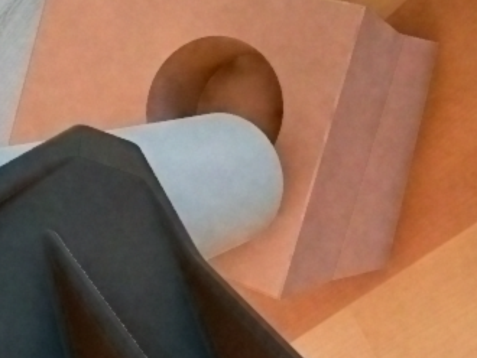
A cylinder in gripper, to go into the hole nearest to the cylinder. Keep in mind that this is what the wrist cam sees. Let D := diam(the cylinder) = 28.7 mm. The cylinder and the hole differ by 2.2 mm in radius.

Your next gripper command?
Tilt the cylinder's tail end 9° toward the top of the picture and 5° nearer to the camera, pivoting on its leading end. Move the cylinder 14.7 mm toward the top of the picture and 5.6 mm further from the camera. Then guide it straight in.
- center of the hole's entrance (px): (212, 110)
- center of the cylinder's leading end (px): (223, 179)
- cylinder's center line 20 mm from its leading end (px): (174, 194)
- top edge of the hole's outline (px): (220, 35)
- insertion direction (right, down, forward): [0.42, 0.03, 0.91]
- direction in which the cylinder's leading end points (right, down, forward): [0.51, -0.13, 0.85]
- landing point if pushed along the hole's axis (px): (228, 179)
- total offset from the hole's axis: 15.8 mm
